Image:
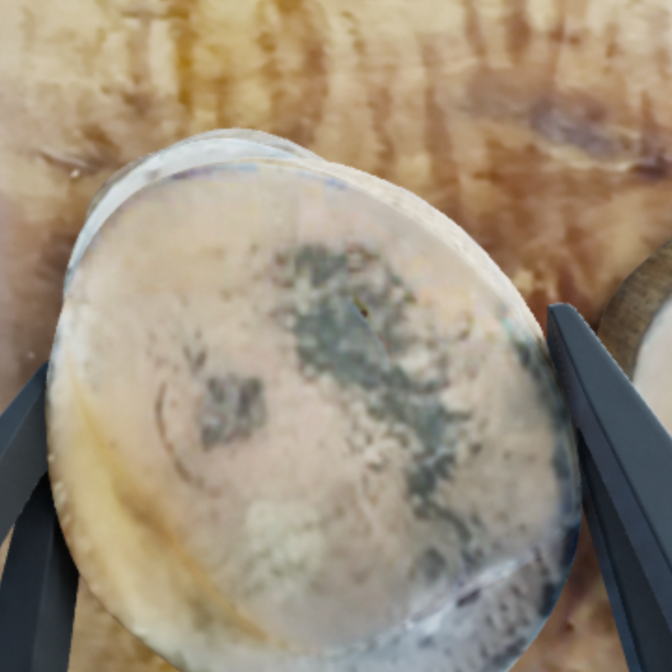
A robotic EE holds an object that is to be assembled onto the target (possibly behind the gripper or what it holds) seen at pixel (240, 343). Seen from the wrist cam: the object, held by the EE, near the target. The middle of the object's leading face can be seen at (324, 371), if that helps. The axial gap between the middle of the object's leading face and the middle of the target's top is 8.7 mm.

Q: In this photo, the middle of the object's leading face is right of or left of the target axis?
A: right
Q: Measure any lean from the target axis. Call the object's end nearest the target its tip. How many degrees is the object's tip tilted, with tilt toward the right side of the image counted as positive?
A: 5°
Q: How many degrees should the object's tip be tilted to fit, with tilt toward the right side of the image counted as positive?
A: -5°
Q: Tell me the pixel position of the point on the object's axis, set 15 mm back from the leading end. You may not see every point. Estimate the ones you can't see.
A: (311, 402)
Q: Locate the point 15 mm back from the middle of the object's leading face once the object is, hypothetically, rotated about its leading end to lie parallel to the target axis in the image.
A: (320, 407)
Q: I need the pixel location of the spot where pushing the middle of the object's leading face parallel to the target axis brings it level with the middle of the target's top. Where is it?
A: (325, 355)
